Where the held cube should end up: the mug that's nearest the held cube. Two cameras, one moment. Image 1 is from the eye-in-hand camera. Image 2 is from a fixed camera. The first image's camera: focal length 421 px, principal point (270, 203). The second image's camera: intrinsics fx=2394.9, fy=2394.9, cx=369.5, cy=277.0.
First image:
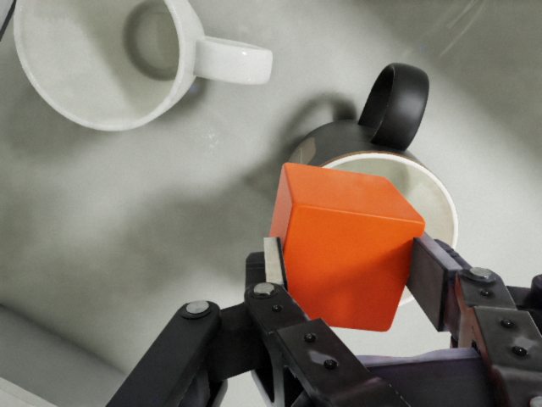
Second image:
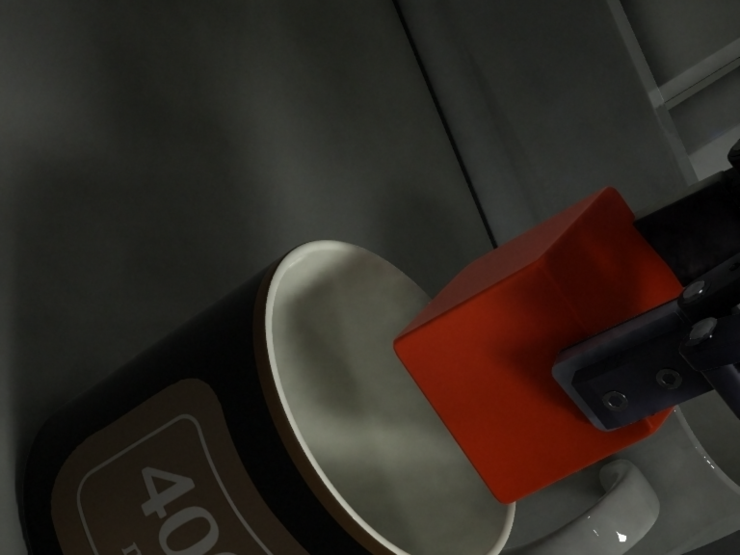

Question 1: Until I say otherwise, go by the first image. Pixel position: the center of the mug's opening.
(366, 239)
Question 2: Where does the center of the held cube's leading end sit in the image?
(323, 218)
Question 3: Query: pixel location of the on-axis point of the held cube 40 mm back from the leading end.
(340, 261)
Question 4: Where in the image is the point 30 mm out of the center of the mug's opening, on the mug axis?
(378, 270)
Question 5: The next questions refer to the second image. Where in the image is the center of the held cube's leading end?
(483, 383)
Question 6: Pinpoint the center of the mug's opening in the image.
(396, 402)
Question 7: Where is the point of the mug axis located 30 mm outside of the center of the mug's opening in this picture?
(489, 349)
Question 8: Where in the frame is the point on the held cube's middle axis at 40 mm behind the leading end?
(603, 319)
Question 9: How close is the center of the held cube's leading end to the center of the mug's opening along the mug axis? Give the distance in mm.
8.6 mm
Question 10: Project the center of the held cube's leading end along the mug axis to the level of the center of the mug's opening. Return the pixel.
(457, 397)
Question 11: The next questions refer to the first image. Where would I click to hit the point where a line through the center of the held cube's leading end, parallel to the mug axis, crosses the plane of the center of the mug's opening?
(322, 211)
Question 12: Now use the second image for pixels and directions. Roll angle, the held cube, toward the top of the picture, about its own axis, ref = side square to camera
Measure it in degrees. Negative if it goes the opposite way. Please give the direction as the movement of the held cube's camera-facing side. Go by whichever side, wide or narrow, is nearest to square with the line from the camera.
-11
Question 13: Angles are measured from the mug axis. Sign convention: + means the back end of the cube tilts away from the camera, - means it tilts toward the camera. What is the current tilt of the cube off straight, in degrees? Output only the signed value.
-5
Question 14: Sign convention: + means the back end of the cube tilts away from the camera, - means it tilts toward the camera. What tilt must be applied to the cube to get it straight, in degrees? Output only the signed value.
+5
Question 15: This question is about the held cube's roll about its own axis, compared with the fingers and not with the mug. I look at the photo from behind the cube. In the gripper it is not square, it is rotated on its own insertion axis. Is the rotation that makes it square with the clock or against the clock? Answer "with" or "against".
against
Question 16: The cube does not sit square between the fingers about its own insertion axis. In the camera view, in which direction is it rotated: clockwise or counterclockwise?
Clockwise
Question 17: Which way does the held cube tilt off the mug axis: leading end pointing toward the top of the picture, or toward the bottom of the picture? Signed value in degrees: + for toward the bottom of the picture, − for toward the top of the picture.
-1
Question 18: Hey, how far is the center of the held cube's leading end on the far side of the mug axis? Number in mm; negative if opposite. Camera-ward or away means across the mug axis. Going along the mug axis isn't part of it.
+26.9
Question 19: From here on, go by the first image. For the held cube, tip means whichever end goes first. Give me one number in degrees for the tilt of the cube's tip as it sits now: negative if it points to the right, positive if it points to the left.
+5°
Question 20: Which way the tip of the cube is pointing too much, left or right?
It points too much to the left.
